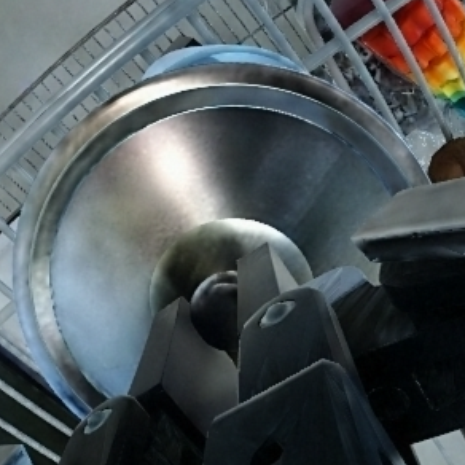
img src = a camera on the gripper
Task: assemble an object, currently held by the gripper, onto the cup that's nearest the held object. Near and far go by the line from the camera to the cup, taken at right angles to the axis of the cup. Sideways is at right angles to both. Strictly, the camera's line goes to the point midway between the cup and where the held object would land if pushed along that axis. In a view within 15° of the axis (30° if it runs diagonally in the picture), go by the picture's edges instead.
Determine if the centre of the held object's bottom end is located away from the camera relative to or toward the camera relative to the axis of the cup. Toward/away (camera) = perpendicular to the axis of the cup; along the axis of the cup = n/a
Away
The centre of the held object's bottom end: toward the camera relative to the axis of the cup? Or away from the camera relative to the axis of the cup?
Away
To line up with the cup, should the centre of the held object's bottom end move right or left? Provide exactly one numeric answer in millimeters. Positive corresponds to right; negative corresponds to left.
15
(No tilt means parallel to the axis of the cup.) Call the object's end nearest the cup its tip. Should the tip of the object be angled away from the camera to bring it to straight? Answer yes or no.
no
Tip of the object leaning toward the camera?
No
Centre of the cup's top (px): (234, 156)
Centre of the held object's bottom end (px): (232, 292)
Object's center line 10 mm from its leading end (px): (233, 310)
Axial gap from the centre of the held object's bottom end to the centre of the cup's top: 13 mm
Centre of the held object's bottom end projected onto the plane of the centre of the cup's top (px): (220, 264)
